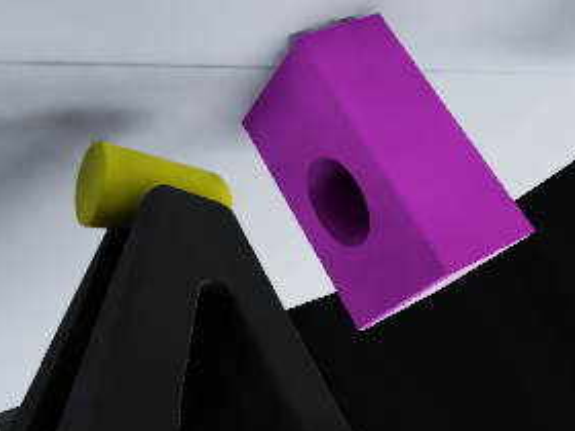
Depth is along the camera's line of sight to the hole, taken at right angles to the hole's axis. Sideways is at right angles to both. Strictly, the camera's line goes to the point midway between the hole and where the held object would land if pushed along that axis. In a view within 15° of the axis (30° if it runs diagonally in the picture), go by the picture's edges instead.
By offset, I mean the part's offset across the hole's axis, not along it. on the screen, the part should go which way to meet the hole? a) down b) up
a
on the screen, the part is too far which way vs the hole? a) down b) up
b
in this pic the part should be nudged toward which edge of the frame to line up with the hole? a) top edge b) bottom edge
b
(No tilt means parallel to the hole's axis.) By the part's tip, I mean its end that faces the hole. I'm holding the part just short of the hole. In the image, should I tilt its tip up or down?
Up
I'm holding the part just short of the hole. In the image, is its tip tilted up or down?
Down
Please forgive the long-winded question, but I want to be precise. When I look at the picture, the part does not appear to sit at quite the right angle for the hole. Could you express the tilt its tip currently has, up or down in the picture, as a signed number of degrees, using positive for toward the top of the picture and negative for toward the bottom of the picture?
-26°
